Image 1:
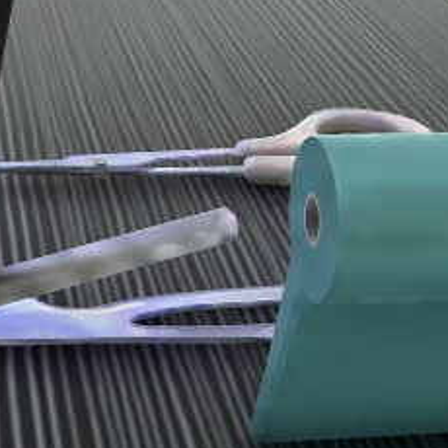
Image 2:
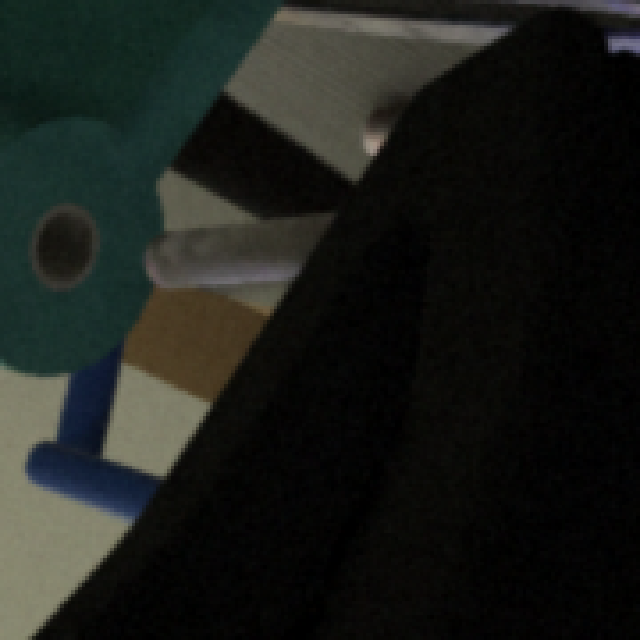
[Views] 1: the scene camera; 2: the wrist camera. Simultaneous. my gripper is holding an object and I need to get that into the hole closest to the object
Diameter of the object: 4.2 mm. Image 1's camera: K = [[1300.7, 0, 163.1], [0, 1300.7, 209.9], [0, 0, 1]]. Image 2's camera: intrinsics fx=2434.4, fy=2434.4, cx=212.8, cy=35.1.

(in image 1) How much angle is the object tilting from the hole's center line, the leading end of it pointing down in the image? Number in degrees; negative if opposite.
-12.4
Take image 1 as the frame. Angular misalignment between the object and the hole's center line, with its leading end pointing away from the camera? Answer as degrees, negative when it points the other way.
15.3
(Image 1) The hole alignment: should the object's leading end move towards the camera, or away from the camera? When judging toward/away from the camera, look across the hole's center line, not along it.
towards
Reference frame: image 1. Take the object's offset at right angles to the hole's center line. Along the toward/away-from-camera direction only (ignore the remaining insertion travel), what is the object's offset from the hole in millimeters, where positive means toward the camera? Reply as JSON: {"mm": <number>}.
{"mm": -2.2}
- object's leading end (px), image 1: (231,223)
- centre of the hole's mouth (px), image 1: (312,219)
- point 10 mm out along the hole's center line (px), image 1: (230,221)
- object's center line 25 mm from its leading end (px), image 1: (39,276)
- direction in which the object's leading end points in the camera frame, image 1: [0.87, -0.23, 0.43]
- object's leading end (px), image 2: (167,260)
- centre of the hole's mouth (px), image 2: (64,247)
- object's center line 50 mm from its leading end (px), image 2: (551,221)
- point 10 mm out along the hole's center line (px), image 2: (150,266)
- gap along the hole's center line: 9.4 mm
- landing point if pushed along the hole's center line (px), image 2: (87,242)
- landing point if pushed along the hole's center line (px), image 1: (306,221)
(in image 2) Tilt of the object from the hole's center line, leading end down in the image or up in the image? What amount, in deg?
down, 7.8°
